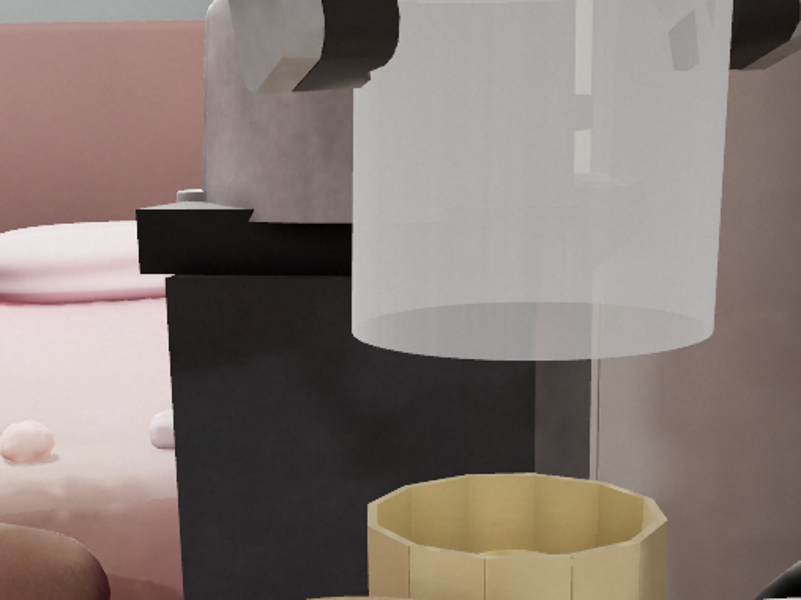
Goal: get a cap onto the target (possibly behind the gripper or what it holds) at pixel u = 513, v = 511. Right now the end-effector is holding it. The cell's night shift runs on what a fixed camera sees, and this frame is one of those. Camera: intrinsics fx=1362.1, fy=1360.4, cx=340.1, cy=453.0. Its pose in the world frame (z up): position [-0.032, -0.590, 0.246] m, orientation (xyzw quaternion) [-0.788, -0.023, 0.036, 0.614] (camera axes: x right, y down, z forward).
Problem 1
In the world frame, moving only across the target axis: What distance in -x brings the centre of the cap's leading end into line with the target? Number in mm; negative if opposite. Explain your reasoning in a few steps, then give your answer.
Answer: Move right ≈ -2.2 mm, along [1.00, -0.05, 0.00]
Move away from the camera ≈ 2.2 mm, along [0.05, 1.00, 0.00]
x: -2.2 × 1.0 + 2.2 × 0.05 = -2.1 mm
=> +2.1
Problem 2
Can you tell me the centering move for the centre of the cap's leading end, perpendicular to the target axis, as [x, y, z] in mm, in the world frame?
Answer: [-2.1, 2.3, 0.0]
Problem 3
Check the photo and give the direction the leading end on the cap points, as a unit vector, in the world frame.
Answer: [-0.01, 0.01, -1.00]
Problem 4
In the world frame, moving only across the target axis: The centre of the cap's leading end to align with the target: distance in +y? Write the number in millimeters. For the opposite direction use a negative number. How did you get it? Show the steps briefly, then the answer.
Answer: Move right ≈ -2.2 mm, along [1.00, -0.05, 0.00]
Move away from the camera ≈ 2.2 mm, along [0.05, 1.00, 0.00]
y: -2.2 × -0.05 + 2.2 × 1.0 = 2.3 mm
=> +2.3
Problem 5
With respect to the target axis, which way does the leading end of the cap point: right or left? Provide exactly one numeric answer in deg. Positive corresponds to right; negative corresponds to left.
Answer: -1
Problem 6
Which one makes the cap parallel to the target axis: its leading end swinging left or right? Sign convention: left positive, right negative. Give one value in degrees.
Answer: -1
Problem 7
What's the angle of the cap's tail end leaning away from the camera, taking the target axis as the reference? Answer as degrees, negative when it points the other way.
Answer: 0
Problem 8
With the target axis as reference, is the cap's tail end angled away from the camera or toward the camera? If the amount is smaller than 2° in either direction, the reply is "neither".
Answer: neither
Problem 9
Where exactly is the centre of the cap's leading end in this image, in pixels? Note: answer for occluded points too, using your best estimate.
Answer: (529, 329)
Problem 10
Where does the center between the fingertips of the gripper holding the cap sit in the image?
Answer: (551, 74)
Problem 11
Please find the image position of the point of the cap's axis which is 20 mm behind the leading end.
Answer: (532, 181)
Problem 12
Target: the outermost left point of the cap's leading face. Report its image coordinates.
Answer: (353, 328)
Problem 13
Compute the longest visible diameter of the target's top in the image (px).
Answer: 301
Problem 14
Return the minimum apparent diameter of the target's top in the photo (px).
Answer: 85
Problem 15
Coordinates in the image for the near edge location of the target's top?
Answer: (512, 558)
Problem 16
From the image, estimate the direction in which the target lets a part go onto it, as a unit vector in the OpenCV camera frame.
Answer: [0.03, 0.97, 0.24]
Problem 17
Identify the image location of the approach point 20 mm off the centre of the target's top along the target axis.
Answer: (513, 374)
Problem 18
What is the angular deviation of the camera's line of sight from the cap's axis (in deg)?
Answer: 81
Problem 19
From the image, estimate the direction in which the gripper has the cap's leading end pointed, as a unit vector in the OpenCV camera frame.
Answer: [0.02, 0.97, 0.25]
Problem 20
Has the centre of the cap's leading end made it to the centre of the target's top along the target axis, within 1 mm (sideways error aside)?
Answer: no
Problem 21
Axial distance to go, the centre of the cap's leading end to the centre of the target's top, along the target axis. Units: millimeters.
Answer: 26.8 mm
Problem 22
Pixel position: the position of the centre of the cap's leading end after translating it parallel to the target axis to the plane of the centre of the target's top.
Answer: (528, 515)
